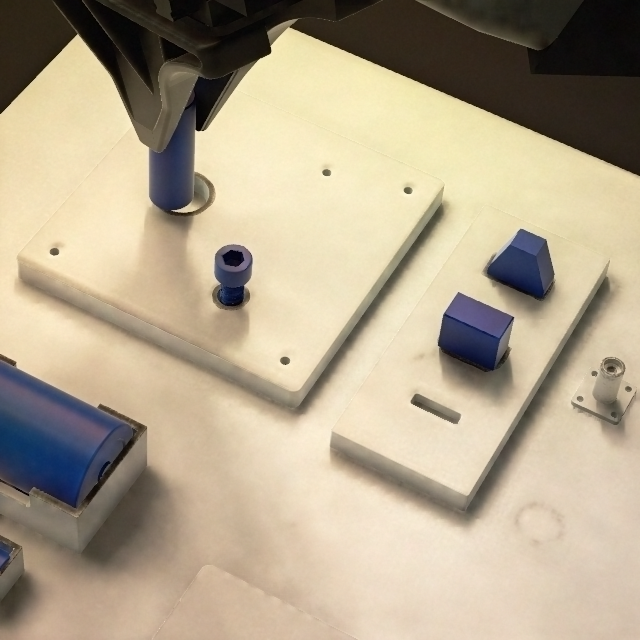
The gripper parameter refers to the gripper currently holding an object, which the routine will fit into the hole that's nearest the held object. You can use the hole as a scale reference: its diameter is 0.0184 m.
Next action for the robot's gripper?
Move the object 4 mm right and 5 mm away from the camera. Then guide it straight in.

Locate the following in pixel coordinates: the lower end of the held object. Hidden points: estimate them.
[171, 194]

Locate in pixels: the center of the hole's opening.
[182, 193]

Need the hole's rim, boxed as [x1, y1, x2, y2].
[156, 173, 209, 212]

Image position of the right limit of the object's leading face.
[193, 194]

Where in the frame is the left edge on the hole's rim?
[156, 192]

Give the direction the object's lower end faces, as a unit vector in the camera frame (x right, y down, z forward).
[-0.07, 0.61, 0.79]

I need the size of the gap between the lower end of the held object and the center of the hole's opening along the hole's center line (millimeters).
5 mm

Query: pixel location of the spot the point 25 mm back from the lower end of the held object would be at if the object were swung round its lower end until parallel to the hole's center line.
[171, 144]

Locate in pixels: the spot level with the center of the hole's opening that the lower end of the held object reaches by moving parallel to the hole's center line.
[171, 203]
